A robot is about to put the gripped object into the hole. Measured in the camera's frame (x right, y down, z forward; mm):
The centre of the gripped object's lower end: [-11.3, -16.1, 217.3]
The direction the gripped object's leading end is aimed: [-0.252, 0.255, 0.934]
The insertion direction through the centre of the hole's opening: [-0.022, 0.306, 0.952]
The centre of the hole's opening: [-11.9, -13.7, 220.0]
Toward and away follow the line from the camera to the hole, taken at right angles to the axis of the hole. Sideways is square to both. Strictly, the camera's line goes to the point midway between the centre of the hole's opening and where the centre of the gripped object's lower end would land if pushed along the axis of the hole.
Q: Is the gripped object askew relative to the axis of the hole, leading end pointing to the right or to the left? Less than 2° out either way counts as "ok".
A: left
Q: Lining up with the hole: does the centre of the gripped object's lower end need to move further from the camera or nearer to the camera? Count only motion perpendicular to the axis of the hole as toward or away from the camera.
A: nearer
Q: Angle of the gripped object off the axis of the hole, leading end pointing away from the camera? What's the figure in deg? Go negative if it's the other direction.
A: 4
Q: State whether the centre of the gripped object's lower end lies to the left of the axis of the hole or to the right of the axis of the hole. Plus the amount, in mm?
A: right, 1 mm
